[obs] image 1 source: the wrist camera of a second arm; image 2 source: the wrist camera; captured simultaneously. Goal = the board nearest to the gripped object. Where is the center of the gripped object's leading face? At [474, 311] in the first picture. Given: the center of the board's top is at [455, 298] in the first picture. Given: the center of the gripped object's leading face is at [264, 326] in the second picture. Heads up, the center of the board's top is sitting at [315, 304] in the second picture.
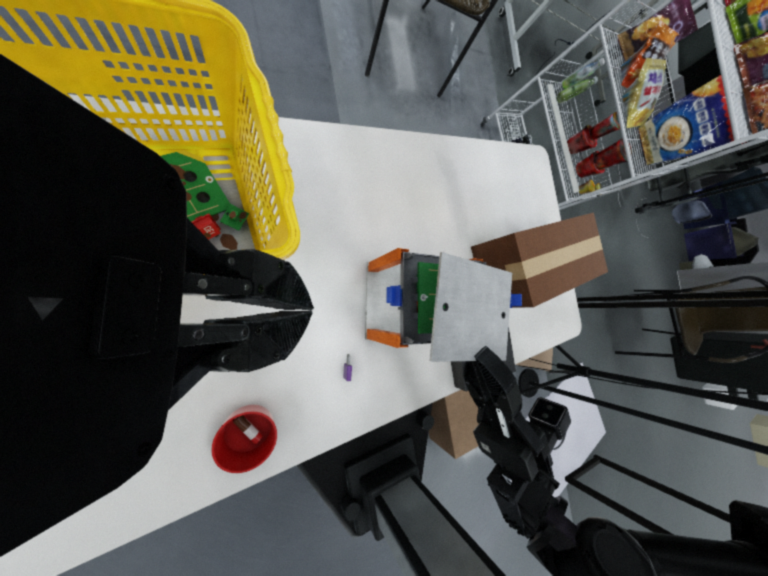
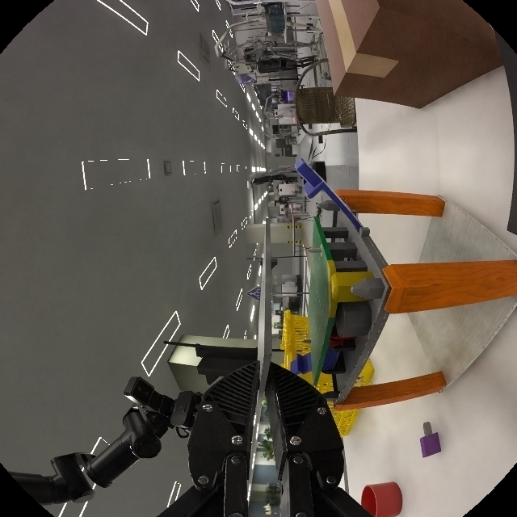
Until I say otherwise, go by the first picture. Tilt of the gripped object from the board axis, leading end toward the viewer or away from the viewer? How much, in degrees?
toward, 7 degrees
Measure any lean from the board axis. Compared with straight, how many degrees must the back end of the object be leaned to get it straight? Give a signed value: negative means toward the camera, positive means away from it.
-7°
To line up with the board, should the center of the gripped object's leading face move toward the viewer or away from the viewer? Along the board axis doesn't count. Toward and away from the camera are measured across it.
away
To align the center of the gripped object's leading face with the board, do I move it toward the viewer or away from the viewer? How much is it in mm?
away, 8 mm
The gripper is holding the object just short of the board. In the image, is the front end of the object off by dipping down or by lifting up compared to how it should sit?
up
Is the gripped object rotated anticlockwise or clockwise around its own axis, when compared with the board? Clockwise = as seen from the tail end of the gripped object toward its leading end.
clockwise
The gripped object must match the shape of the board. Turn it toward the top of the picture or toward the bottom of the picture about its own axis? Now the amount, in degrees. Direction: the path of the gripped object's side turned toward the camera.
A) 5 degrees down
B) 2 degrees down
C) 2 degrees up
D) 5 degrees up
A
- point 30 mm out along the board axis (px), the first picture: [470, 297]
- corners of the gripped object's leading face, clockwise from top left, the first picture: [439, 252], [509, 273], [503, 359], [429, 360]
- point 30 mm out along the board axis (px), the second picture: [282, 305]
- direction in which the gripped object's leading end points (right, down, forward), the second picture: [1.00, 0.05, 0.00]
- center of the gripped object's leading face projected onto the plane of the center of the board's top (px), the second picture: [317, 326]
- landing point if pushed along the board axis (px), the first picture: [451, 311]
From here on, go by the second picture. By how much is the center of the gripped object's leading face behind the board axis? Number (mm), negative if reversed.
-7
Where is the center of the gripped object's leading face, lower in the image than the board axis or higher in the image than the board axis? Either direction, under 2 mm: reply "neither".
lower
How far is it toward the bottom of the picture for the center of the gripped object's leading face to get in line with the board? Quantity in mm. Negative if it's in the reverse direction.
-19
